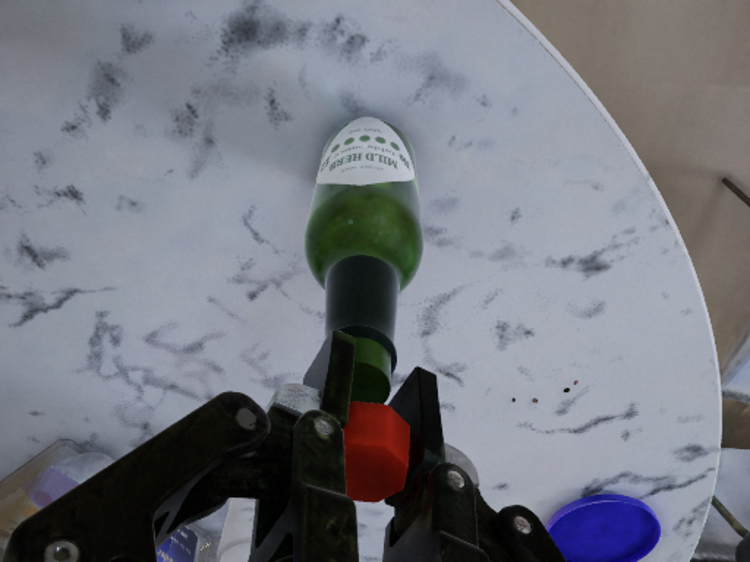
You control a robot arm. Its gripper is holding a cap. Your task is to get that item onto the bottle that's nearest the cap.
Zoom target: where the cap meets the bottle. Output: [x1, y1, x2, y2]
[280, 330, 450, 500]
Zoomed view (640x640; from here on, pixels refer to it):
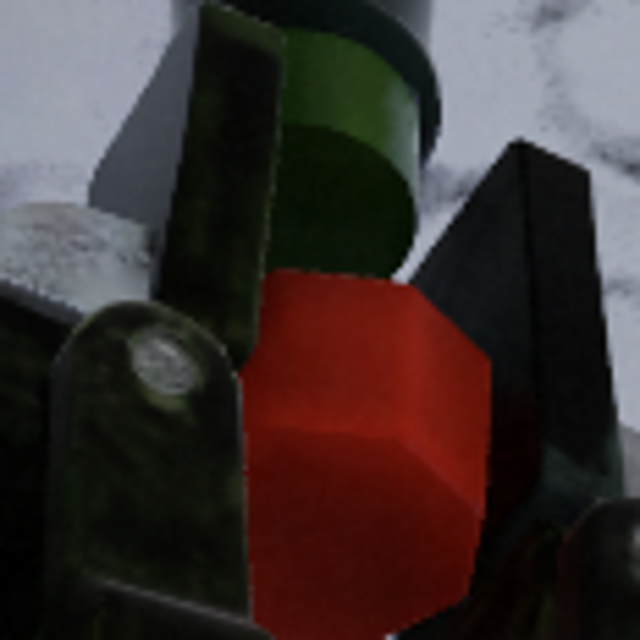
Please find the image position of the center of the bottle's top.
(289, 221)
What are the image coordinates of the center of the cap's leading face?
(325, 389)
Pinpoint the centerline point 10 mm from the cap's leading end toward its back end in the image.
(319, 494)
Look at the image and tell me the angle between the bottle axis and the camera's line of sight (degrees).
42°
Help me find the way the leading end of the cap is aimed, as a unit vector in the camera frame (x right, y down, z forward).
[0.03, -0.53, 0.84]
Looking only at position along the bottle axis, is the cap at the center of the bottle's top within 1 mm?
No
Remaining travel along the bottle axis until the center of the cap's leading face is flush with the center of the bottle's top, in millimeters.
15.9 mm
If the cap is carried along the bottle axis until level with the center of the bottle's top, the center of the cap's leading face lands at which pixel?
(329, 241)
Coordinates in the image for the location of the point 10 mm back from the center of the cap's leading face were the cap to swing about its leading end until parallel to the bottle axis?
(321, 494)
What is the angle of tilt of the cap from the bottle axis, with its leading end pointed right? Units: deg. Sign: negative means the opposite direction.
1
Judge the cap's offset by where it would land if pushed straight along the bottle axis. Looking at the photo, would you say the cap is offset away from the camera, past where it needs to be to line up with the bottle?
Yes
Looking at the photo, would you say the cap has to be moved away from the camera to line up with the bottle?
No
